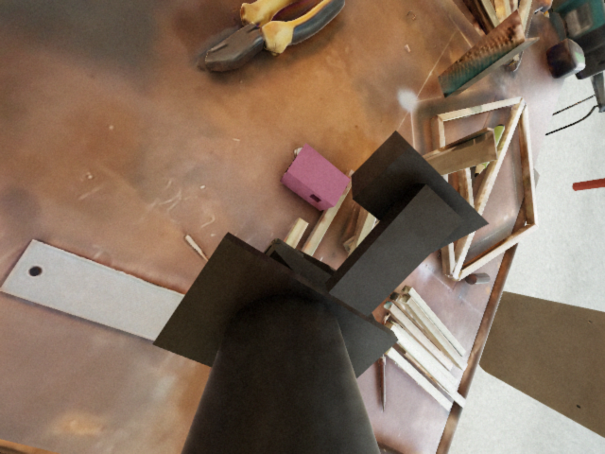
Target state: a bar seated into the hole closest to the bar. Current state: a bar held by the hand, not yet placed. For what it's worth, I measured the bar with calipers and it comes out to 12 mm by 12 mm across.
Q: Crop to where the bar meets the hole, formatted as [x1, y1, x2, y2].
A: [260, 160, 360, 260]
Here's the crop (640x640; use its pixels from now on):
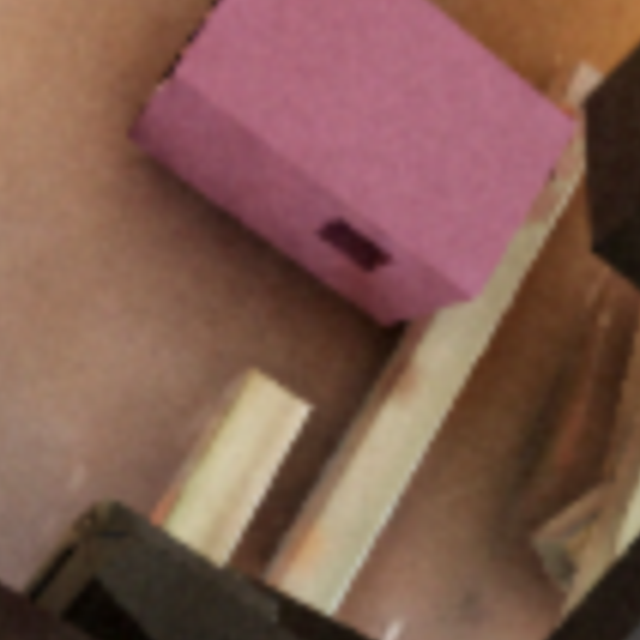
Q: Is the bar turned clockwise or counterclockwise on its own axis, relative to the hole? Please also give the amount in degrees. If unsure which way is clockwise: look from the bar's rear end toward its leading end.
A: Can't tell exactly from this view: somewhere between 31° clockwise and 8° counterclockwise. A closer look or another angle would help.
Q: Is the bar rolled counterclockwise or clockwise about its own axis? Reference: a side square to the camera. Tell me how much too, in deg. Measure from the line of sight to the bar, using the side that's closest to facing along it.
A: Hard to tell from this view: probably between 18° clockwise and 21° counterclockwise. I'd look again from closer, or from another side.
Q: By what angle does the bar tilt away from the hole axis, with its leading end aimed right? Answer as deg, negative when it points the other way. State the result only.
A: -2
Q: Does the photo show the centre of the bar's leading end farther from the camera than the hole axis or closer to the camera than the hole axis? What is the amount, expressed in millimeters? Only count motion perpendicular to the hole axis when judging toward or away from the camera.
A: Hard to tell from this view: probably between 11.0 mm closer and 1.0 mm farther. I'd look again from closer, or from another side.
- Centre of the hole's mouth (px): (353, 245)
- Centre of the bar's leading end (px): (269, 395)
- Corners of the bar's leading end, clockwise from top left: (227, 382), (253, 368), (312, 408), (284, 421)
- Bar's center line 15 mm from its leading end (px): (227, 470)
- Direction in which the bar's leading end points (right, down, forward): [0.46, -0.82, 0.33]
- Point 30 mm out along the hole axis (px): (266, 388)
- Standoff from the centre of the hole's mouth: 31.3 mm
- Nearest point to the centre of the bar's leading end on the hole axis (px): (263, 394)
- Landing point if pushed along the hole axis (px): (360, 245)
